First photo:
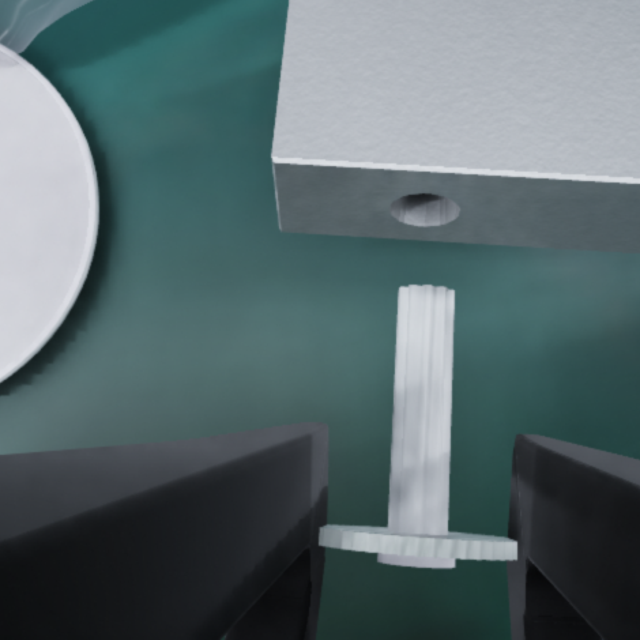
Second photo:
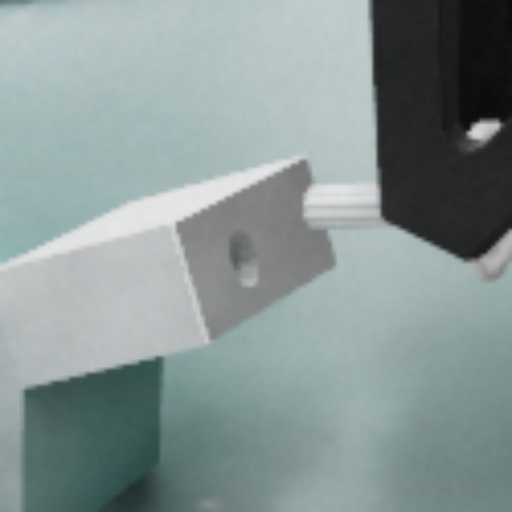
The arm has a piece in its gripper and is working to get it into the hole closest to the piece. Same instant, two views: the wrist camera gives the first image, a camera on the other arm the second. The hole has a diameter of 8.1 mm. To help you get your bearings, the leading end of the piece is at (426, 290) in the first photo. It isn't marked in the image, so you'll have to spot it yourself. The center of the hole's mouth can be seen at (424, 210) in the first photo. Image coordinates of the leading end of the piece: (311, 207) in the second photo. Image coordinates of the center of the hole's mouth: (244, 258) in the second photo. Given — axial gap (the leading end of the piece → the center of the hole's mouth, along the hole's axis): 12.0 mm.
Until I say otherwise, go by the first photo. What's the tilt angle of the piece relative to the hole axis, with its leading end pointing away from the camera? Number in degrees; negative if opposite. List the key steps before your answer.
If it were straight, the piece would be seen about 67° from end-on
It's seen about 78° from end-on
Its rear end leans 78 - 67 = 11° away from the camera, so its leading end points toward the camera
So: -11
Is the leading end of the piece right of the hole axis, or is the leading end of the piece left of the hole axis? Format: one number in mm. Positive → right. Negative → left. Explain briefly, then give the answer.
Leading end at (426, 290), hole at (424, 210)
Gap along the axis ≈ 12.0 mm
Pushed straight in, it lands at (428, 191)
Its miss has a component of 3.9 px right
Scale that way ≈ 8.81 px/mm
Offset = 3.9 / 8.81 = 0.4 mm
So: 0.4
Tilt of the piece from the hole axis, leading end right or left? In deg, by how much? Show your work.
Leading end at (426, 290)
20 mm back along its center line: (419, 486)
If it were straight, that would be at (421, 481)
The difference has a component of 2.5 px left
At about 10.22 px/mm, that's 2.5 / 10.22 = 0.2 mm
Its rear end leans asin(0.2 / 20) = 1° that way, so its leading end points right
So: right, 1°
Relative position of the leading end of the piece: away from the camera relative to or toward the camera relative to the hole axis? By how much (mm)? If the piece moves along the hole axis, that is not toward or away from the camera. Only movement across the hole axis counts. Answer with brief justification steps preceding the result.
The first photo: leading end at (426, 290), hole at (424, 210)
The second photo: leading end at (311, 207), hole at (244, 258)
Let g be the gap along the axis, d the offset away from the first photo's camera, and s the offset to the right in the first photo
s ≈ 0.4 mm
In the first photo it looks 8.5 mm out along the axis: 0.88 g + 0.47 d = 8.5
In the second photo it looks -4.5 mm across the axis (down is positive): 0.98 d - 0.19 s = -4.5
Solving: g = 12.1 mm, d = -4.5 mm
So: toward, 4.5 mm
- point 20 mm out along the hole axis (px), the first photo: (420, 376)
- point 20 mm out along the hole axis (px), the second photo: (372, 226)
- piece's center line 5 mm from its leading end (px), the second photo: (345, 206)
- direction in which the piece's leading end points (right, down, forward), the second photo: [-0.87, -0.06, 0.49]
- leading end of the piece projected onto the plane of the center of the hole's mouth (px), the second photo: (235, 227)
